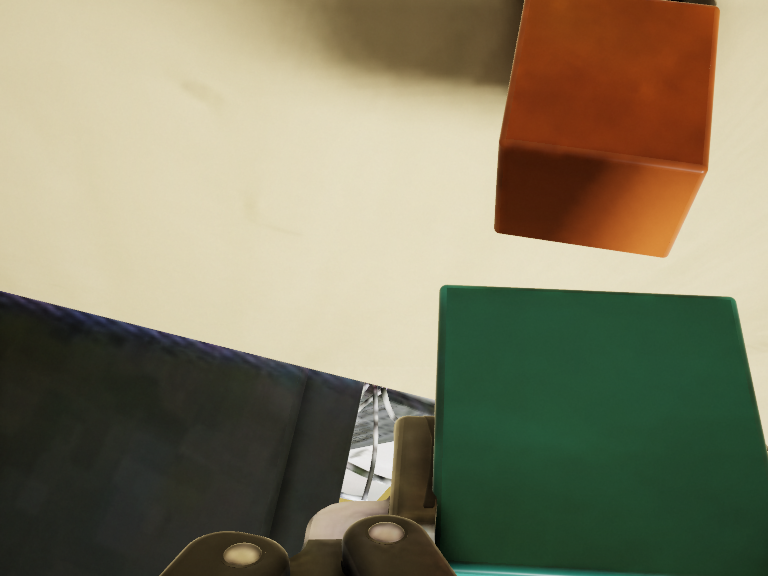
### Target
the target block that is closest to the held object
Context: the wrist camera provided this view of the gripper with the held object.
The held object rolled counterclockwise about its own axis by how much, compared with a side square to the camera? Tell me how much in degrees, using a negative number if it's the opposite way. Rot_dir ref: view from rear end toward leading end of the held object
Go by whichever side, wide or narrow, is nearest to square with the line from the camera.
-10
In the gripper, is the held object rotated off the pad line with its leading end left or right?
Right
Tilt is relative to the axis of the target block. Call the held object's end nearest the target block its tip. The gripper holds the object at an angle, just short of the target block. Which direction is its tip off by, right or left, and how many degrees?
Left, 9 degrees
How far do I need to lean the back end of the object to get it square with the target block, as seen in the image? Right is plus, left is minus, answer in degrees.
-9°
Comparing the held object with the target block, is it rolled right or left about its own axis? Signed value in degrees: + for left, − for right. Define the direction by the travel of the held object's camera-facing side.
-1
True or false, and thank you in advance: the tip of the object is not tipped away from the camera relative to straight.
False
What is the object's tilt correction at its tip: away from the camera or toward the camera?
The tip needs 13° toward the camera.
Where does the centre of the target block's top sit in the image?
(589, 206)
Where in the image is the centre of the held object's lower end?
(568, 362)
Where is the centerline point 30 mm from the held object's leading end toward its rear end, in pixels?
(576, 510)
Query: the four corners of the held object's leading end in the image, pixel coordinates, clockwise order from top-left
(439, 280), (739, 293), (671, 428), (433, 416)
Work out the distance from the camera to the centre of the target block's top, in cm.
19.5 cm
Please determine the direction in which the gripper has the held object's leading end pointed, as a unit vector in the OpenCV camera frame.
[0.07, -0.81, 0.59]
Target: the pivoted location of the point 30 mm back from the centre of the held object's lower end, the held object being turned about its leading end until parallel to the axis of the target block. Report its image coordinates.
(546, 518)
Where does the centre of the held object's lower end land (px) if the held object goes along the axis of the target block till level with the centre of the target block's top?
(589, 205)
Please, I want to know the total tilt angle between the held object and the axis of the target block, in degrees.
16 degrees
